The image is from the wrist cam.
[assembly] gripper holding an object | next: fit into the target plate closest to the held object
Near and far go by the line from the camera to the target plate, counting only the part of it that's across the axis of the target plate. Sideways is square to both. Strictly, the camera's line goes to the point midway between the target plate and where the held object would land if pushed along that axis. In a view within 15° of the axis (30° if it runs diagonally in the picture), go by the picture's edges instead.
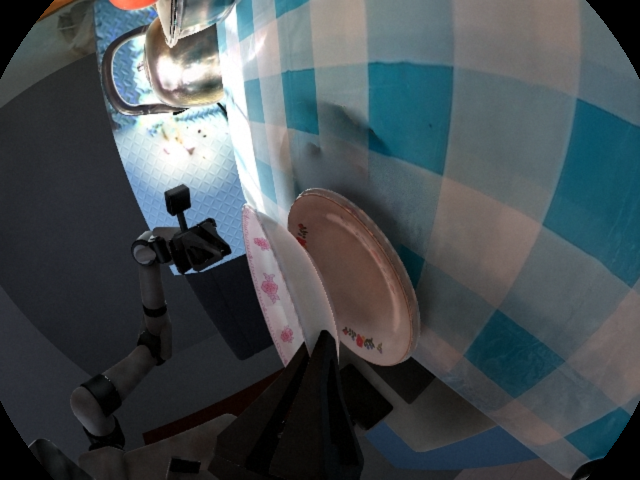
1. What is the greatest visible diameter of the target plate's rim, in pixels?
181

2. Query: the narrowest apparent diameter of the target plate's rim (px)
81

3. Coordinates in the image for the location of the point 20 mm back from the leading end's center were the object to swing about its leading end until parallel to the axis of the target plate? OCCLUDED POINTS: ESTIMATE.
(289, 311)

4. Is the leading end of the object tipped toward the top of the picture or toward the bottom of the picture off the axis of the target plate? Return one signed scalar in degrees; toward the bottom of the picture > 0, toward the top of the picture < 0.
+10

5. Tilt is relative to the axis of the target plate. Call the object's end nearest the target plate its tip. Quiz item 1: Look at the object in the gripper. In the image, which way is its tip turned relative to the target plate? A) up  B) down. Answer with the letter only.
B

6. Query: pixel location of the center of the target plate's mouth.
(337, 285)

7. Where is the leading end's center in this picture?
(309, 300)

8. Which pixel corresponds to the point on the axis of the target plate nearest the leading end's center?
(310, 300)

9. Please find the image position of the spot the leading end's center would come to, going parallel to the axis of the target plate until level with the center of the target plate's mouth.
(336, 284)

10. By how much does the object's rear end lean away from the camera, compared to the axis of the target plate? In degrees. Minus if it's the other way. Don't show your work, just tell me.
0

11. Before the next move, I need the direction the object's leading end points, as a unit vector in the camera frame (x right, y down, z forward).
[0.89, -0.25, 0.38]

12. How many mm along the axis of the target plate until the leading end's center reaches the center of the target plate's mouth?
28.1 mm
